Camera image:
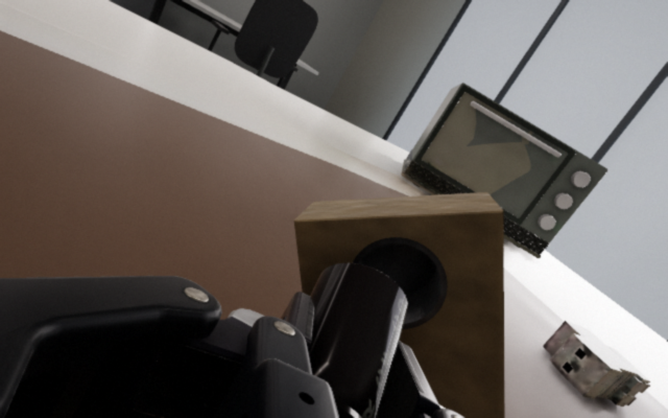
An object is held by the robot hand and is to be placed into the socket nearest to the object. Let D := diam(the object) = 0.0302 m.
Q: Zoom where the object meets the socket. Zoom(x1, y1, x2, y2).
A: zoom(230, 138, 510, 418)
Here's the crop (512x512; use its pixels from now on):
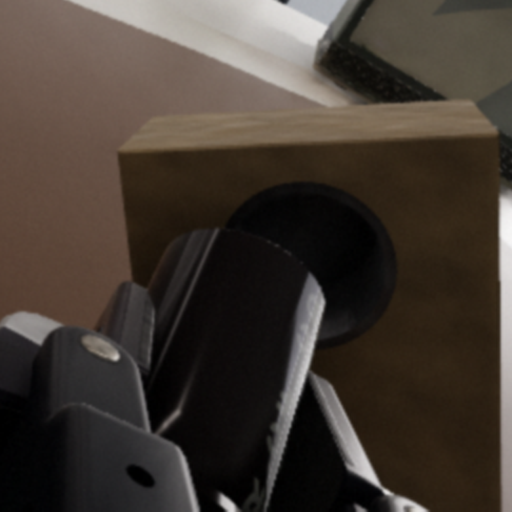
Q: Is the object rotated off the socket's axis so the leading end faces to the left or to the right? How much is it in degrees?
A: 7° right
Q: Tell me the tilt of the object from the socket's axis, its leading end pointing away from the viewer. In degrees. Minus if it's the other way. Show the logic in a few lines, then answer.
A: Leading end at [242, 284]
30 mm back along its center line: [185, 436]
If it were straight, that would be at [218, 373]
The difference has a component of 84.9 px away from the viewer
At about 5.98 px/mm, that's 84.9 / 5.98 = 14.2 mm
Its rear end leans asin(14.2 / 30) = 28° that way, so its leading end points toward the viewer
=> -28
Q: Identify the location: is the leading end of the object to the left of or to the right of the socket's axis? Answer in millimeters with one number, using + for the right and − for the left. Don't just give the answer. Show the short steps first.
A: Leading end at [242, 284], socket at [304, 268]
Gap along the axis ≈ 15.0 mm
Pushed straight in, it lands at [251, 251]
Its miss has a component of 54.9 px to the left
Scale that way ≈ 5.12 px/mm
Offset = 54.9 / 5.12 = 10.7 mm
=> -10.7
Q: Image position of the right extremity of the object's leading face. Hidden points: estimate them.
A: [325, 310]
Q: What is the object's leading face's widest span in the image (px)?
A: 170
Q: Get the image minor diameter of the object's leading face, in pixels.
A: 99
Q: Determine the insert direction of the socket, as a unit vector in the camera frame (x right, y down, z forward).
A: [0.18, -0.23, 0.96]
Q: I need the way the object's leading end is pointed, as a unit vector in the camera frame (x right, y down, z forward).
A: [0.34, -0.63, 0.70]
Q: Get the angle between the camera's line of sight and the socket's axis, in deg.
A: 23
